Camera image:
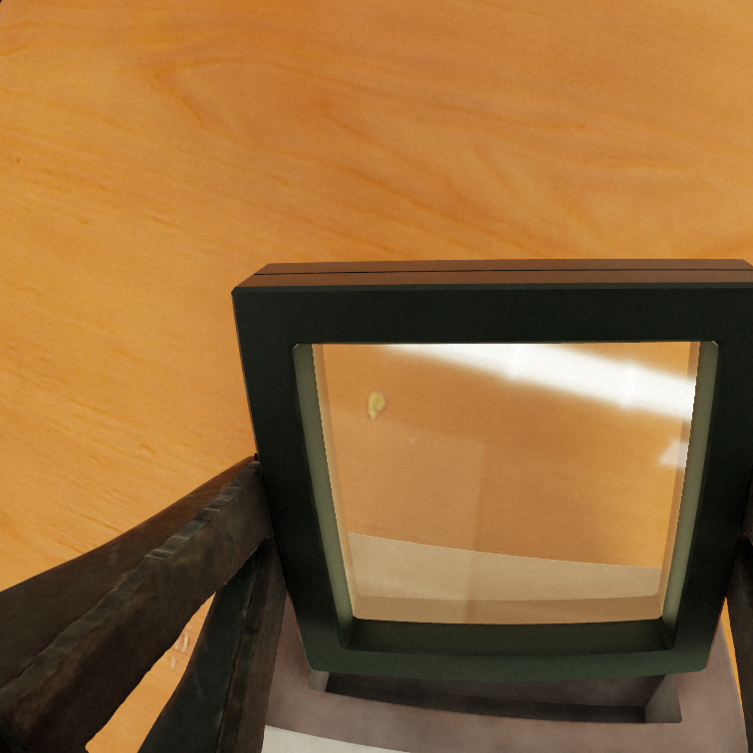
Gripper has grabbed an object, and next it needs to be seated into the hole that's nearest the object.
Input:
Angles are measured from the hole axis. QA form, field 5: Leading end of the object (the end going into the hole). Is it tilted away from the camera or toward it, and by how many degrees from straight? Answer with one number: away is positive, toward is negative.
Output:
-7°

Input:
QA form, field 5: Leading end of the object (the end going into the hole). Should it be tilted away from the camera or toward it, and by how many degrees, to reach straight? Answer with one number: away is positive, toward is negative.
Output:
7°

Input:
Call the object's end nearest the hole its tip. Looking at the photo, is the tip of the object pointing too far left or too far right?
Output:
It's pointing too far right.

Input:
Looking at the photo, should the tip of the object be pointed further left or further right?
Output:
It should be pointed further left.

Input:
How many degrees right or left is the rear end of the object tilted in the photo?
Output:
10° left.
